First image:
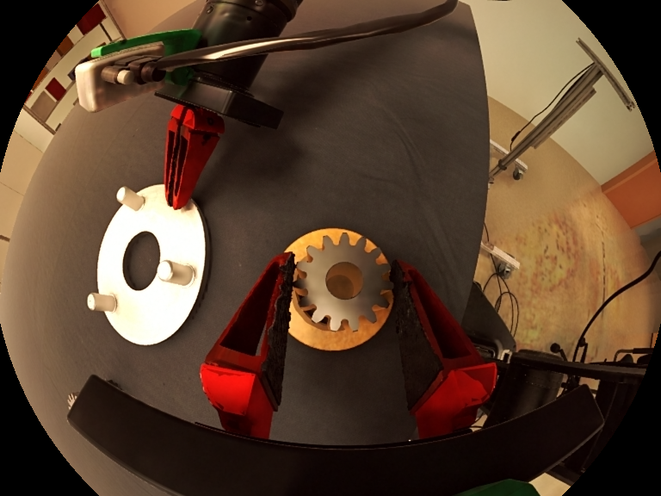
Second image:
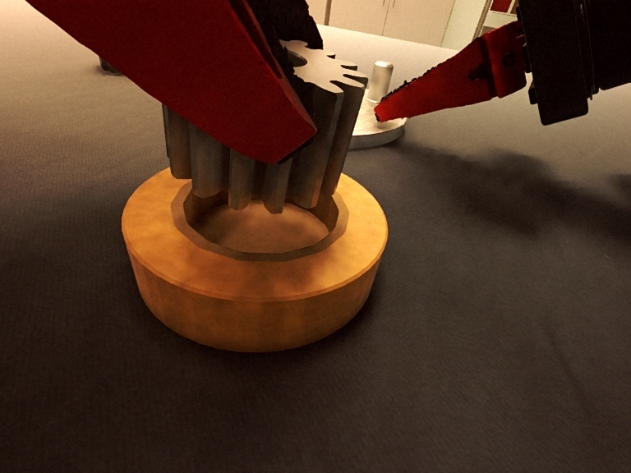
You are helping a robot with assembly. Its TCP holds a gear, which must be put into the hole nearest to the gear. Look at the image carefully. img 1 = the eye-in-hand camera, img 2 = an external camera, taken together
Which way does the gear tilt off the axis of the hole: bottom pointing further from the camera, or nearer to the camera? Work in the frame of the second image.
Further

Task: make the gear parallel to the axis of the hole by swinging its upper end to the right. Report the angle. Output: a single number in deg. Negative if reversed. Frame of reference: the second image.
-4

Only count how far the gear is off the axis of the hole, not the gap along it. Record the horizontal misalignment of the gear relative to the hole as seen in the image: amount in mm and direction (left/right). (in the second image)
2 mm left

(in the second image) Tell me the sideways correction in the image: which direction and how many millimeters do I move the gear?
Right, 2 mm

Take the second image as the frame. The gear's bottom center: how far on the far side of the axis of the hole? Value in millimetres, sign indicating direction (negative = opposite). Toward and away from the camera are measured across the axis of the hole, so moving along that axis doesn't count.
-3

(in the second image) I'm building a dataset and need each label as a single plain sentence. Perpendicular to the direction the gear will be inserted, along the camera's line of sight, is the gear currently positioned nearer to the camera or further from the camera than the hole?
It is positioned nearer to the camera.

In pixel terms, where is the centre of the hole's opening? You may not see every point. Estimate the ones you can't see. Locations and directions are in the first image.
[333, 288]

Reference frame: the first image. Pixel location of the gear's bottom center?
[339, 289]

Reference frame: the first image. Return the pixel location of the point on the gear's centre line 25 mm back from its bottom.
[344, 280]

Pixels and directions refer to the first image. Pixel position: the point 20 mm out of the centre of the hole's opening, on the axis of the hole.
[333, 285]

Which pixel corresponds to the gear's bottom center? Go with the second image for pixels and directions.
[258, 163]

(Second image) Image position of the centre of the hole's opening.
[264, 203]

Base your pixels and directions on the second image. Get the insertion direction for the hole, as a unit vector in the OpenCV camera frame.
[-0.13, 0.79, 0.60]

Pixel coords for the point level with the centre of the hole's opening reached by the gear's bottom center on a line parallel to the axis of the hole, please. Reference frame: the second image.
[257, 209]

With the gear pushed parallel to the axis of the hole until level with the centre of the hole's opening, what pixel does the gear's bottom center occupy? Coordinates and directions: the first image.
[338, 291]
